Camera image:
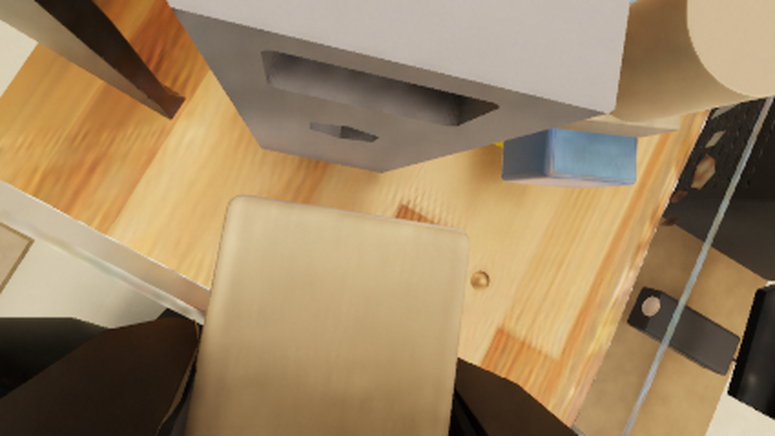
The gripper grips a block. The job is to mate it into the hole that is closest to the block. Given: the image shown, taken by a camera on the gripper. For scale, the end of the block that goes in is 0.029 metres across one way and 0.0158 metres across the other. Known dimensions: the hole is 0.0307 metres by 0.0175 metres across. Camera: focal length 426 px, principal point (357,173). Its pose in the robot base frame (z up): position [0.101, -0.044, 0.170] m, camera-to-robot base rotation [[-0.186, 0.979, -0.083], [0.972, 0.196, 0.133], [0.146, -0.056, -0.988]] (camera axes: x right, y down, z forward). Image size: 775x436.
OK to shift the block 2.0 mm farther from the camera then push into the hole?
No. Swing the block's rear end 3° farther from the camera, pivoting on its leading end. Roll it 5° clockwise, as seen from its rear end. Then make that move, and push it straight in.
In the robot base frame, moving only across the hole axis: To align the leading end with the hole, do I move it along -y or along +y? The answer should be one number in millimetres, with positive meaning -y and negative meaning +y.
-0.5
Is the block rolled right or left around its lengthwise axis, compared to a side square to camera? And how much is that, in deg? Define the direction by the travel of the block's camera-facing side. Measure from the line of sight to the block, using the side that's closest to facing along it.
right, 3°
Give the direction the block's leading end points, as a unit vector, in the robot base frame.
[-1.00, -0.03, -0.05]
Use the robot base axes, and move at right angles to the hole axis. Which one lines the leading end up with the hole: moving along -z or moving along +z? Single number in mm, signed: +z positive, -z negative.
-1.9
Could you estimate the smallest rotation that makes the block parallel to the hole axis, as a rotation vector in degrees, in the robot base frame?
[0, 3, -1]
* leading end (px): (349,212)
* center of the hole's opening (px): (373,94)
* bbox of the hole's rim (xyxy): [259, 47, 505, 127]
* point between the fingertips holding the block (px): (308,423)
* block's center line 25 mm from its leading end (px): (318,412)
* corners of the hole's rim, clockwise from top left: (259,47), (505,105), (453,127), (267,86)
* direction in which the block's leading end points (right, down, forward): [0.15, -0.98, 0.13]
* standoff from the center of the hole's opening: 16.8 mm
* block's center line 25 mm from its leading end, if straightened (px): (312,406)
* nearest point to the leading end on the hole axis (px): (351,213)
